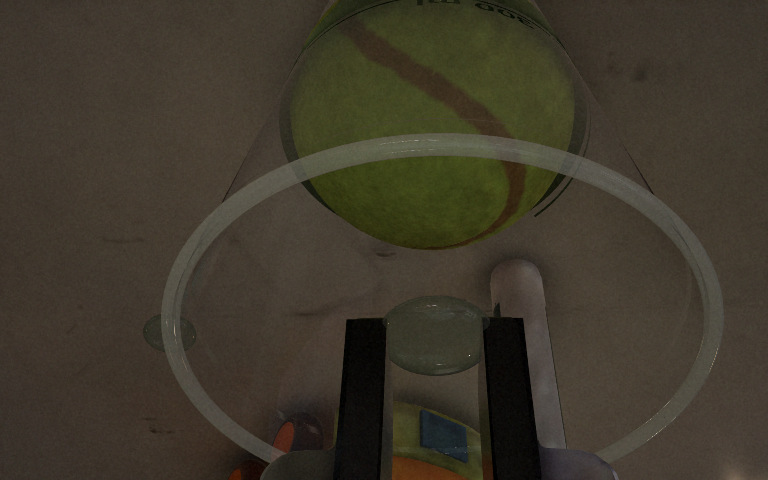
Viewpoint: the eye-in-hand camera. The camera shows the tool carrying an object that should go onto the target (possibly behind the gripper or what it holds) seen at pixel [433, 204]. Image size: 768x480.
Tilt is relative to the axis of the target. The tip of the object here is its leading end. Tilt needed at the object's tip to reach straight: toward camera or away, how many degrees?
Away, 5°
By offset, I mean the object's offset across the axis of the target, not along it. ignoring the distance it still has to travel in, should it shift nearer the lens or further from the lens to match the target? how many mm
nearer the lens, 2 mm
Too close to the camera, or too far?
Too far.
